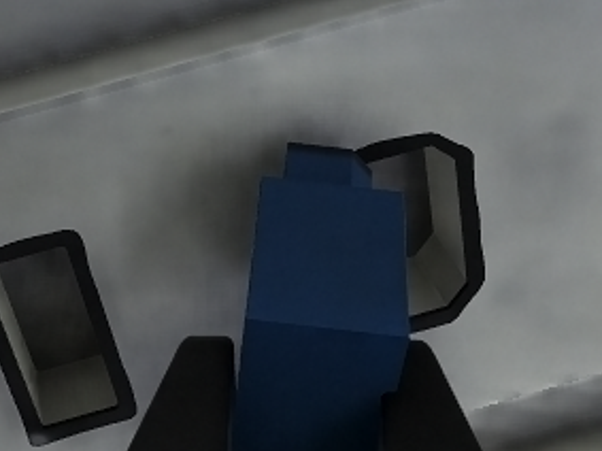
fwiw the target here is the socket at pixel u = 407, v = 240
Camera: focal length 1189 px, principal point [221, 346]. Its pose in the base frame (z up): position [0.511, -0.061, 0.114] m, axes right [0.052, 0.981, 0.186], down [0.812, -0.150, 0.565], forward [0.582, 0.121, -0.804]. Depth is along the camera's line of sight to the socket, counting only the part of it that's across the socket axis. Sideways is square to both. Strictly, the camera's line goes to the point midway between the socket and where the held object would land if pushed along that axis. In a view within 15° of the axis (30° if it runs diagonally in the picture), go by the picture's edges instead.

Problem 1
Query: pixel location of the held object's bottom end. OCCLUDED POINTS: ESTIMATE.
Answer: [319, 220]
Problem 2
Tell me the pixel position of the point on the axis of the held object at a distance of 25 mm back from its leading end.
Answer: [310, 410]
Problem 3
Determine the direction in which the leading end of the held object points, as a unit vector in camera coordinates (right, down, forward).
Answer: [0.09, -0.68, 0.72]
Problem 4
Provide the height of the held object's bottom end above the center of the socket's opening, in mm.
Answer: 3.1 mm
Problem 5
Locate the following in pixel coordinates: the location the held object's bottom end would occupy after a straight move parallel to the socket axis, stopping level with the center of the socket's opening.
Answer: [311, 204]
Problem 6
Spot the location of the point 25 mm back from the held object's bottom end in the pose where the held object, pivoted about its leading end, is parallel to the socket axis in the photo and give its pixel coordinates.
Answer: [400, 374]
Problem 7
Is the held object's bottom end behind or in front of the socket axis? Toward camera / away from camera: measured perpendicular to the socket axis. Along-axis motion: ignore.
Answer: In front
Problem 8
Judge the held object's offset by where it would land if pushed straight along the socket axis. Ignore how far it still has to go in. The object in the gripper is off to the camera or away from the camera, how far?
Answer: To the camera, 9.5 mm.
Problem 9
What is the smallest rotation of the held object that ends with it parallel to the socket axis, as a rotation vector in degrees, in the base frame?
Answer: [-16, -7, 0]
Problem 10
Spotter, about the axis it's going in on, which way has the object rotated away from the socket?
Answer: Clockwise
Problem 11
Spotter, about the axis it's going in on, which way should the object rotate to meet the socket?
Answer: Counterclockwise
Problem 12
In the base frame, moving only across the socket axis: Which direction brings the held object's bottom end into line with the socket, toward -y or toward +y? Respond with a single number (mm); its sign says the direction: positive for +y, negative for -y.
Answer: 9.9
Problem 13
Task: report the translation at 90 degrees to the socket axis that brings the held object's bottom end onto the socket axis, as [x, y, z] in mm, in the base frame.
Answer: [5.6, 9.9, 0.0]
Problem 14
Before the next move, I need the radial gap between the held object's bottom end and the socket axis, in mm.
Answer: 11.4 mm
